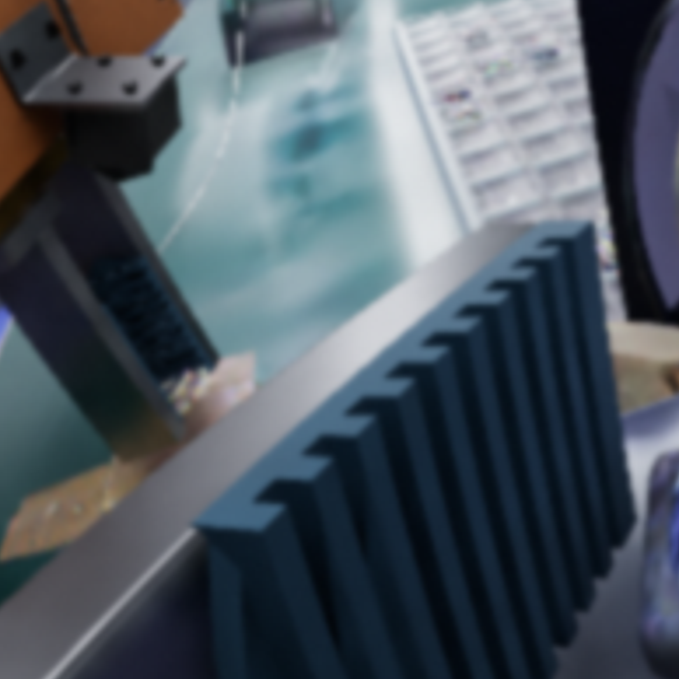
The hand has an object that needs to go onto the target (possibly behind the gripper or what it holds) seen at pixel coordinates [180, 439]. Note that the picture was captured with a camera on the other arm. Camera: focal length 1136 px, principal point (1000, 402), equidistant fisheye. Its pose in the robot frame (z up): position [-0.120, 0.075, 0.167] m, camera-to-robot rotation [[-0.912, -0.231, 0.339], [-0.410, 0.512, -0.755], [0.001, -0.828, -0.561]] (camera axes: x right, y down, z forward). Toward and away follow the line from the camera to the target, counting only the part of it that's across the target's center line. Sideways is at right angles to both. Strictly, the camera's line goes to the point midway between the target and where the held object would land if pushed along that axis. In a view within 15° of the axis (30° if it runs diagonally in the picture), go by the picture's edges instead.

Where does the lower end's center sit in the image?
(169, 405)
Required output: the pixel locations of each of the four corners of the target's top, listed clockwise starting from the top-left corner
(118, 423), (256, 376), (253, 457), (100, 509)
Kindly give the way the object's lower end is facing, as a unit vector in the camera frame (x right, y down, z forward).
[0.28, 0.70, 0.66]
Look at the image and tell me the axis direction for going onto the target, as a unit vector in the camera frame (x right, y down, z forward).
[0.00, 0.83, 0.56]
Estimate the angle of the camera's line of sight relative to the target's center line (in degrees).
63.5°
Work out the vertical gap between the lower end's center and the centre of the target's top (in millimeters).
10.0 mm
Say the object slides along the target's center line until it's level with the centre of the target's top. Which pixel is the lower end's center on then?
(181, 435)
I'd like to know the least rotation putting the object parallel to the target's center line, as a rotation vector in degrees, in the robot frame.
[15, -11, 0]
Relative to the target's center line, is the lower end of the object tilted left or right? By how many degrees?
Right, 17.8°
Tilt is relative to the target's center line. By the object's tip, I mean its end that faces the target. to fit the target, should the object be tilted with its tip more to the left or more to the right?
left
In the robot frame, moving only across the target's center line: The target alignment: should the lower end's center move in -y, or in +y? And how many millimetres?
+y, 1.5 mm
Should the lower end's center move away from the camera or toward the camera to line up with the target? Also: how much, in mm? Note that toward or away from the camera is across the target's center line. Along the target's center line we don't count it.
Can't tell exactly from this view: somewhere between 7.0 mm toward and 3.0 mm away. I'd look again from closer, or from another side.
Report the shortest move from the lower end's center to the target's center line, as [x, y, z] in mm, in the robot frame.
[-1.9, 1.5, 0.0]
